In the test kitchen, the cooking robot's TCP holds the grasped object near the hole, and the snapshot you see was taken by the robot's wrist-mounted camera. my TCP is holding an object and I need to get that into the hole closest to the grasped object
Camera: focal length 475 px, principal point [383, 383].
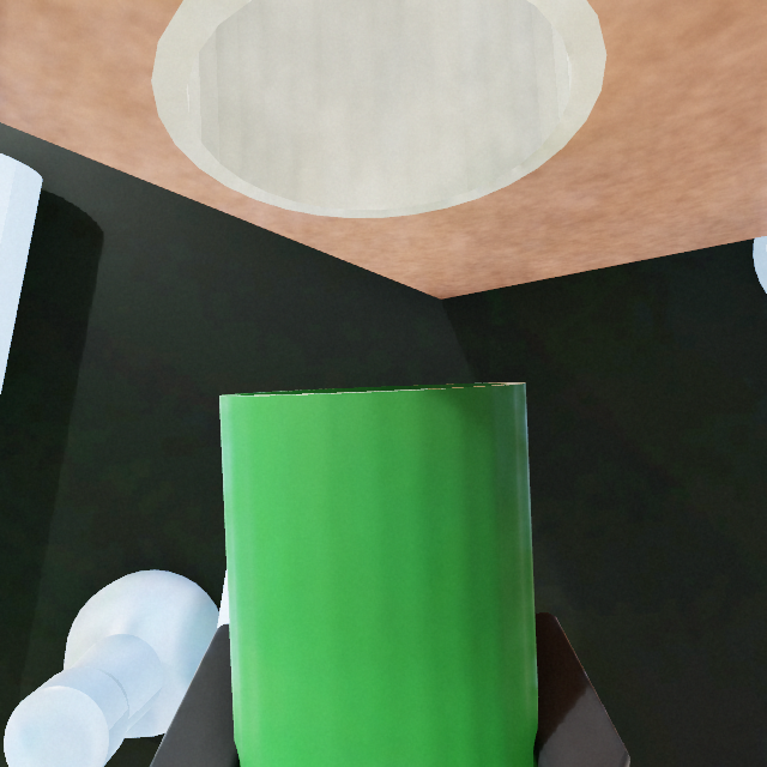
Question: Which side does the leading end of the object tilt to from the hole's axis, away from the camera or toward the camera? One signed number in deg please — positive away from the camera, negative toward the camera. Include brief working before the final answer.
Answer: Leading end at [373, 388]
30 mm back along its center line: [385, 676]
If it were straight, that would be at [389, 688]
The difference has a component of 11.8 px away from the camera
At about 5.53 px/mm, that's 11.8 / 5.53 = 2.1 mm
Its tail end leans asin(2.1 / 30) = 4° that way, so its leading end points toward the camera
Answer: -4
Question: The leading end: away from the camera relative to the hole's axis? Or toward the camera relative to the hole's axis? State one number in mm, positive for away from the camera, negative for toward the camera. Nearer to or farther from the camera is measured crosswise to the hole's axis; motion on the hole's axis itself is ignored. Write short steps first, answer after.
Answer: Leading end at [373, 388], hole at [380, 132]
Gap along the axis ≈ 24.5 mm
Pushed straight in, it lands at [361, 161]
Its miss has a component of 27.2 px away from the camera
Scale that way ≈ 5.51 px/mm
Offset = 27.2 / 5.51 = 4.9 mm
Answer: +4.9
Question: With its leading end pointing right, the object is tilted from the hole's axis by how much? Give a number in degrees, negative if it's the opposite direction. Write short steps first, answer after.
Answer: Leading end at [373, 388]
30 mm back along its center line: [385, 676]
If it were straight, that would be at [389, 688]
The difference has a component of 3.7 px left
At about 9.81 px/mm, that's 3.7 / 9.81 = 0.4 mm
Its tail end leans asin(0.4 / 30) = 1° that way, so its leading end points right
Answer: +1
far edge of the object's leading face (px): [375, 386]
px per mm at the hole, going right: 10.3
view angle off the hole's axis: 58°
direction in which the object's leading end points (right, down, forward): [-0.04, -1.00, -0.01]
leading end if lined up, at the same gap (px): [394, 384]
